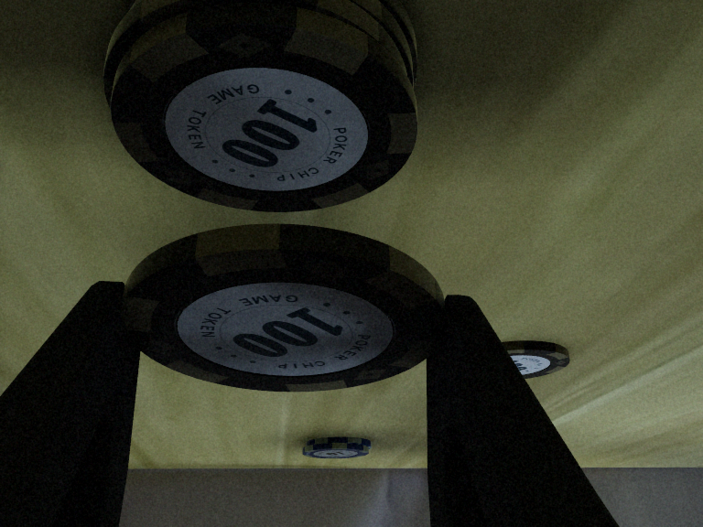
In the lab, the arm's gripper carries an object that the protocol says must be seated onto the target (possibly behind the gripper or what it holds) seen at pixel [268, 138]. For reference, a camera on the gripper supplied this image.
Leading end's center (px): x=287, y=313
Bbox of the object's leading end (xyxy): [125, 222, 444, 372]
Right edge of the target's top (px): x=416, y=148
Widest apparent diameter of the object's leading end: 319 px
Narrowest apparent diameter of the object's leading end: 149 px
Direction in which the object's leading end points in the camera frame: [-0.01, -0.85, 0.53]
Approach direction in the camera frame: [-0.02, -0.90, 0.43]
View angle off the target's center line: 54°
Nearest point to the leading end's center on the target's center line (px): x=260, y=293
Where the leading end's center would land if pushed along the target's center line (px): x=292, y=166
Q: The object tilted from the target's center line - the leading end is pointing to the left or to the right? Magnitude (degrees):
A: Right, 1°
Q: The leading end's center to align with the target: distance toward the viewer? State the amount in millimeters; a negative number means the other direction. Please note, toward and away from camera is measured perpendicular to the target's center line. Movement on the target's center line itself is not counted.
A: 6.3
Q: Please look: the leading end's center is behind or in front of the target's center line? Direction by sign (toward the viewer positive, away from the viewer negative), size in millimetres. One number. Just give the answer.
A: -6.3
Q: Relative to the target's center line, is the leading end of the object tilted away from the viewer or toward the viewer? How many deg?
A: Away, 7°
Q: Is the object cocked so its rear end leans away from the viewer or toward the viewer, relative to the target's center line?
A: Toward
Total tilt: 7°
